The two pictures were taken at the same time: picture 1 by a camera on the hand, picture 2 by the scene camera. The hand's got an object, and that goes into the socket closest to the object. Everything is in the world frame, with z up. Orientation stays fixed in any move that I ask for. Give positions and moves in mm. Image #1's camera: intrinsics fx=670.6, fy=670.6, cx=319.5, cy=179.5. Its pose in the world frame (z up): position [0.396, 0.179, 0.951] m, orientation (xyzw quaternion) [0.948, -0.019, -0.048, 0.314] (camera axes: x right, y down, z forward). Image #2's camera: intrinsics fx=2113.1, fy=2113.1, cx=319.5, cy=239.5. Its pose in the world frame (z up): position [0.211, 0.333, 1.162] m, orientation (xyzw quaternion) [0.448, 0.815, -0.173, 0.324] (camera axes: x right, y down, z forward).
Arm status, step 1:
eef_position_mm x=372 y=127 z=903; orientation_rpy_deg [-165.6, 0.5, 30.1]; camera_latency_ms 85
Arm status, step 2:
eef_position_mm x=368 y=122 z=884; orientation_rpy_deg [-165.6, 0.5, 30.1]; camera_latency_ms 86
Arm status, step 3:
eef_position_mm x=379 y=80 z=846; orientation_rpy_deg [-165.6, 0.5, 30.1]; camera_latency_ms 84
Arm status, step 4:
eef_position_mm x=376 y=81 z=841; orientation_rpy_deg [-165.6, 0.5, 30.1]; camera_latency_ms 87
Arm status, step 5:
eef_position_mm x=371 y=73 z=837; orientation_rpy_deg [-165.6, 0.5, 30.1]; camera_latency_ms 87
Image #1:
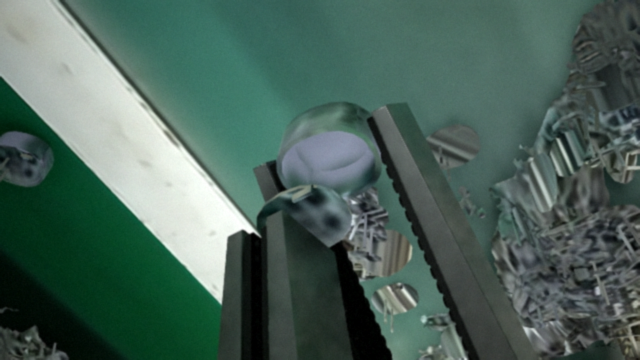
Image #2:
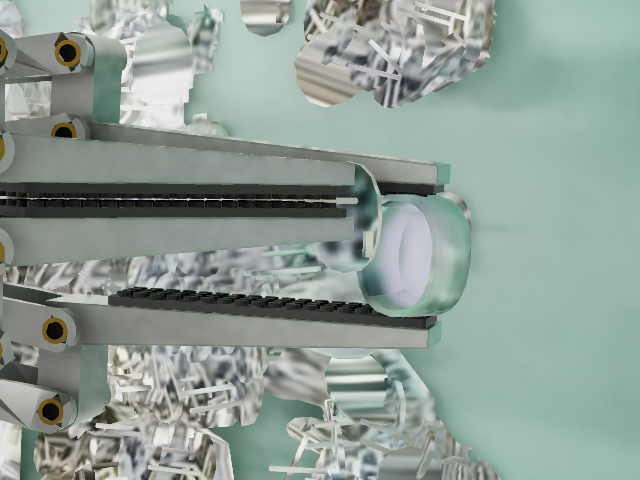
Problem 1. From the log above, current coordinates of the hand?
x=371 y=73 z=837
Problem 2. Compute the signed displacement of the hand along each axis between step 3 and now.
x=-8 y=-7 z=-9
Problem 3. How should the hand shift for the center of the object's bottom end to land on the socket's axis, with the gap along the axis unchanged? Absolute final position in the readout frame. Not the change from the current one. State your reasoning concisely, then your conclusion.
Now at x=371 y=73 z=837
Move by x=6 y=7 z=0
x: 371 + 6 = 377
y: 73 + 7 = 80
z: 837 + 0 = 837
=> x=377 y=80 z=837
